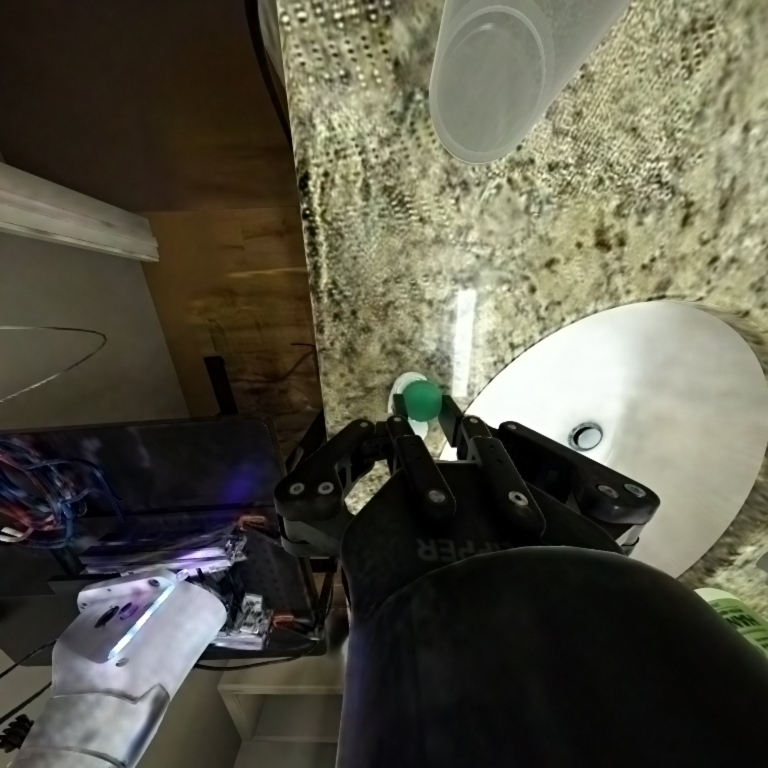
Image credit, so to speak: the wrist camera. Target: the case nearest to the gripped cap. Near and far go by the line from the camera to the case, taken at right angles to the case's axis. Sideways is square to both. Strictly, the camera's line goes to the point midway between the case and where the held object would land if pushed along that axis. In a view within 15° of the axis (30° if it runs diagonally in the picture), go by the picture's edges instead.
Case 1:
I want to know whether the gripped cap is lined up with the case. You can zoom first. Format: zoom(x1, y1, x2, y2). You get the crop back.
zoom(360, 360, 460, 460)
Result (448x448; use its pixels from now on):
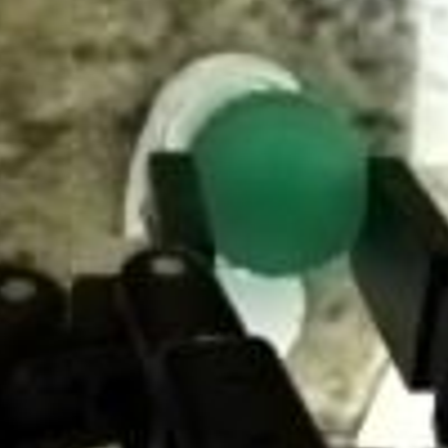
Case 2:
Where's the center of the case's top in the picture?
(235, 148)
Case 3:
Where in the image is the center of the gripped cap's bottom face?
(272, 178)
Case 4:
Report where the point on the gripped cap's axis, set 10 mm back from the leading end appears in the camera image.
(279, 195)
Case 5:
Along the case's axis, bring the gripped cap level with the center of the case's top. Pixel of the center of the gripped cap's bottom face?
(267, 166)
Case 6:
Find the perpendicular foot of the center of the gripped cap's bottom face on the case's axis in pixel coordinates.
(238, 160)
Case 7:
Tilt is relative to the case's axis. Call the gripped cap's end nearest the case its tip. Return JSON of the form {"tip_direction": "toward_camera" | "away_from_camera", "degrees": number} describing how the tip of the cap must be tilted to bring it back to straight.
{"tip_direction": "toward_camera", "degrees": 6}
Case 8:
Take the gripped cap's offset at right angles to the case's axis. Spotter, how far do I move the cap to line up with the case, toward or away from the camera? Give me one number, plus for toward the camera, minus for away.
+5.2 mm
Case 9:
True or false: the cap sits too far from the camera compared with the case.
True
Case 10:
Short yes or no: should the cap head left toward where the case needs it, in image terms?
Yes
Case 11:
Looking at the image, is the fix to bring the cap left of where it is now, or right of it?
The fix is to bring it left.
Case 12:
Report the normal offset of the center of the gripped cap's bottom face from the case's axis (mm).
6.7
